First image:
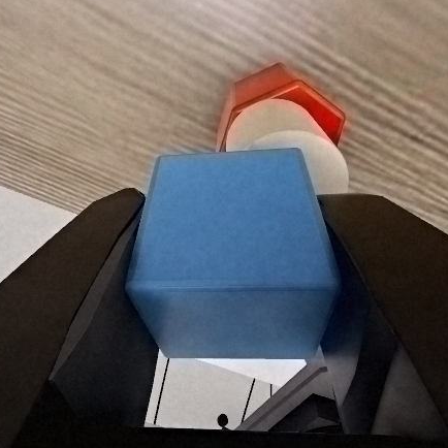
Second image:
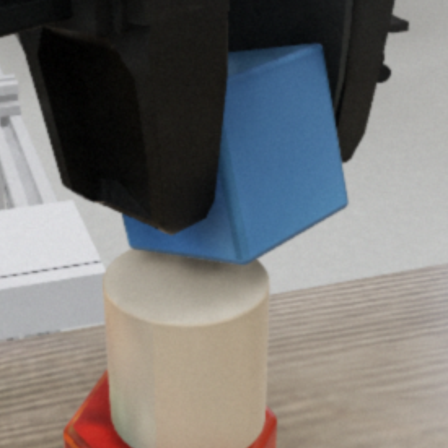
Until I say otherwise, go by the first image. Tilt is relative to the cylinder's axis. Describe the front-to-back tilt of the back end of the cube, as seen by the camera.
Leaning away from the camera
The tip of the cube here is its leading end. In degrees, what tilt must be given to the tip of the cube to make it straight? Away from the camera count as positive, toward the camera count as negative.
+14°
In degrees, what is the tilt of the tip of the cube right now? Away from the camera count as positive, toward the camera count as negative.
-14°
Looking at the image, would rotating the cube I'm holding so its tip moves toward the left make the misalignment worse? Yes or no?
No
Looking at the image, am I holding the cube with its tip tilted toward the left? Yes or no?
No
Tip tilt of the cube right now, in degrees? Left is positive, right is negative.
-2°
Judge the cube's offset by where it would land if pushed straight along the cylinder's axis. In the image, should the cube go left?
No
